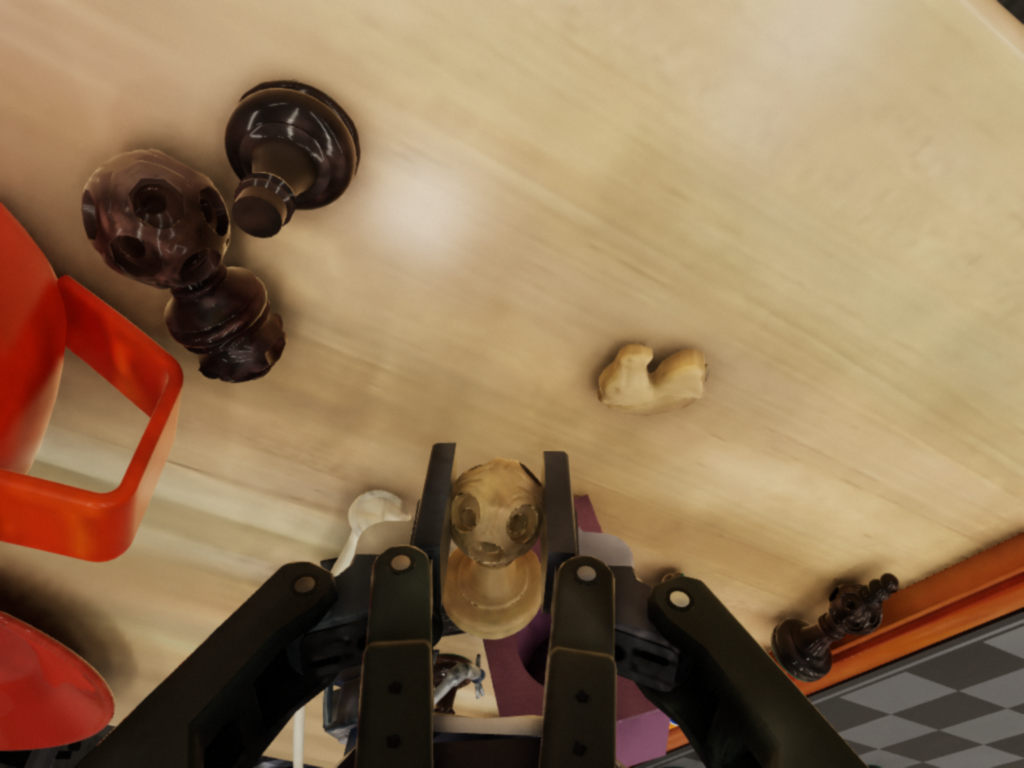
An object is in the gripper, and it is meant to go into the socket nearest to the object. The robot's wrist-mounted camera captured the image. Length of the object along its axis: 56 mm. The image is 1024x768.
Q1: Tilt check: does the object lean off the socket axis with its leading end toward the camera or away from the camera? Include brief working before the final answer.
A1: If it were straight, the object would be seen about 29° from end-on
It's seen about 27° from end-on
Its rear end leans 29 - 27 = 2° toward the camera, so its leading end points away from the camera
So: away
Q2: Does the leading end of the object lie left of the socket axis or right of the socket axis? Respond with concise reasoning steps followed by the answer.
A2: Leading end at (492, 591), socket at (568, 639)
Gap along the axis ≈ 36.1 mm
Pushed straight in, it lands at (506, 644)
Its miss has a component of 61.0 px left
Scale that way ≈ 2.97 px/mm
Offset = 61.0 / 2.97 = 20.5 mm
So: left
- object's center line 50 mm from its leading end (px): (499, 497)
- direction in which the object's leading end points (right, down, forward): [-0.05, 0.69, 0.72]
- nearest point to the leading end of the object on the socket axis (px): (561, 586)
